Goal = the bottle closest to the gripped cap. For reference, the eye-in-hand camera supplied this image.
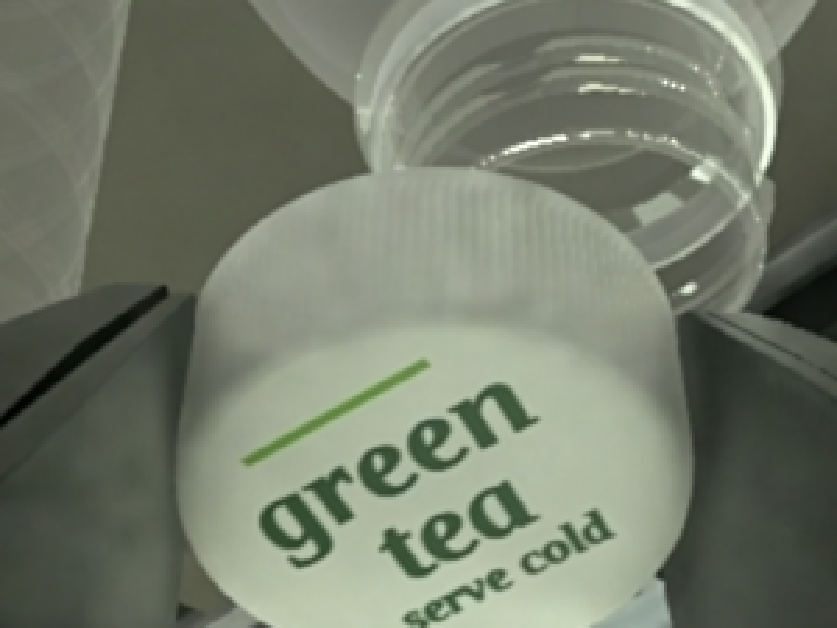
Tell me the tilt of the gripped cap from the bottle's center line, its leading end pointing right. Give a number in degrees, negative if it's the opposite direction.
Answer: 0

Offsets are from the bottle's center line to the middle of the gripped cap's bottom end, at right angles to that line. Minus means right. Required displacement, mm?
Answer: -10.5 mm

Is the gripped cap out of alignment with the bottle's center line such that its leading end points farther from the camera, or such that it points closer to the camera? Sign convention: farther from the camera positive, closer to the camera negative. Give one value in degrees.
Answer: 7

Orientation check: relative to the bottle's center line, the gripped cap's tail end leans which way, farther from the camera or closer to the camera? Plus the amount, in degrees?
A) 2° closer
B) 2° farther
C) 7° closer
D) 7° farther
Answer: C

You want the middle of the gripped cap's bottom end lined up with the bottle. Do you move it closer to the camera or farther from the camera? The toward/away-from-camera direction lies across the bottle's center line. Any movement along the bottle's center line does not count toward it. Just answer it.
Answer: farther

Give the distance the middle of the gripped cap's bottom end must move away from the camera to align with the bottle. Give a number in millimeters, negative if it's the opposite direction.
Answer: 3.2

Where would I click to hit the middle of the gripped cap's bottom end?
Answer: [434, 365]

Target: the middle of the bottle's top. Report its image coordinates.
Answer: [587, 266]

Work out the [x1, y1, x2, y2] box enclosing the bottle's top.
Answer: [407, 129, 767, 384]

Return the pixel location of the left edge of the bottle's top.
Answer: [405, 279]

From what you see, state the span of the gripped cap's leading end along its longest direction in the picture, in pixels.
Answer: 488 px

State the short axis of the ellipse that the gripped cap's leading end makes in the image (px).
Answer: 364 px

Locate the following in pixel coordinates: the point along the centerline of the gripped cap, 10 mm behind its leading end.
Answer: [435, 480]

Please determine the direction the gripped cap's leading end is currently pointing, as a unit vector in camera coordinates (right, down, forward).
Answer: [-0.05, -0.63, 0.78]

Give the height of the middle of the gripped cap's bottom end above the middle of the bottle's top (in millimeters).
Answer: 10.9 mm

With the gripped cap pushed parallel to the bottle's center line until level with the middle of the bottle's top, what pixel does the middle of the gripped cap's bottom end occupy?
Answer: [431, 243]

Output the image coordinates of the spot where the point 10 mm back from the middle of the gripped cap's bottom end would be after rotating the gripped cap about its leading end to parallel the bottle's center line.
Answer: [438, 493]
